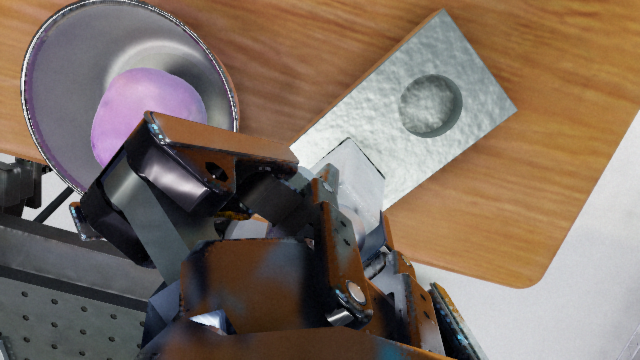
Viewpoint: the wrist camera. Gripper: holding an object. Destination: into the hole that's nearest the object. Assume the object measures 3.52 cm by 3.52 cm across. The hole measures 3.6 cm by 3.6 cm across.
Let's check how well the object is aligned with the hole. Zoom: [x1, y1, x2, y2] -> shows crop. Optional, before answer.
[260, 100, 420, 260]
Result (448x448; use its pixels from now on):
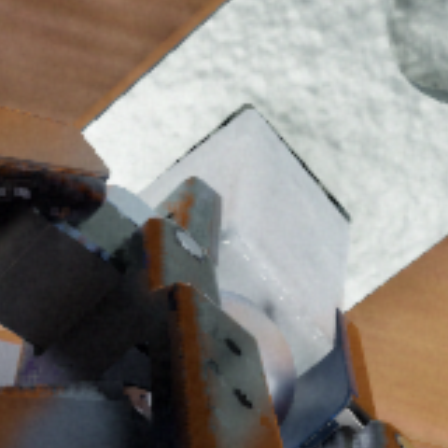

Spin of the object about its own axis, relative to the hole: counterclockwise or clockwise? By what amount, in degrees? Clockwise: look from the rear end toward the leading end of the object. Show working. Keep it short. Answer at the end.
Across its leading end, its midline runs from [187, 153] to [289, 274]
Matched to the hole, that would run from [185, 155] to [291, 273]
So it's rolled about 2° clockwise
So: 2 degrees clockwise

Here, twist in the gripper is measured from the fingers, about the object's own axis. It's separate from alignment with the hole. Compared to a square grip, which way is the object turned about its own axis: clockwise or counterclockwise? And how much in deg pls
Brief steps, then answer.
Across its leading end, its midline runs from [187, 153] to [289, 274]
Square in the fingers, that would run from [180, 159] to [296, 269]
So it's rolled about 7° clockwise
So: 7 degrees clockwise

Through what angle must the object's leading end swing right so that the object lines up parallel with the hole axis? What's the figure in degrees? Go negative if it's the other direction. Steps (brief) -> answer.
Leading end at [239, 215]
30 mm back along its center line: [229, 273]
If it were straight, that would be at [241, 266]
The difference has a component of 12.6 px left
At about 5.35 px/mm, that's 12.6 / 5.35 = 2.4 mm
Its rear end leans asin(2.4 / 30) = 5° that way, so its leading end points right
So: -5

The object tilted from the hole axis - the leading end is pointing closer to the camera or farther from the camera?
closer

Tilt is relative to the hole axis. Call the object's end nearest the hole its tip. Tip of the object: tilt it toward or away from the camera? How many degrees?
Away, 2°

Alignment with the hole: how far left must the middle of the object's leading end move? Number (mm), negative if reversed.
0.0
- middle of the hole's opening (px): [239, 213]
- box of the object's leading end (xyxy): [126, 103, 354, 317]
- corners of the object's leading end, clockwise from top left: [126, 200], [252, 103], [354, 229], [226, 317]
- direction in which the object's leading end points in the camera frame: [0.13, -0.37, 0.92]
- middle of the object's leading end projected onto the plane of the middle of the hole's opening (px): [239, 210]
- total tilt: 5 degrees
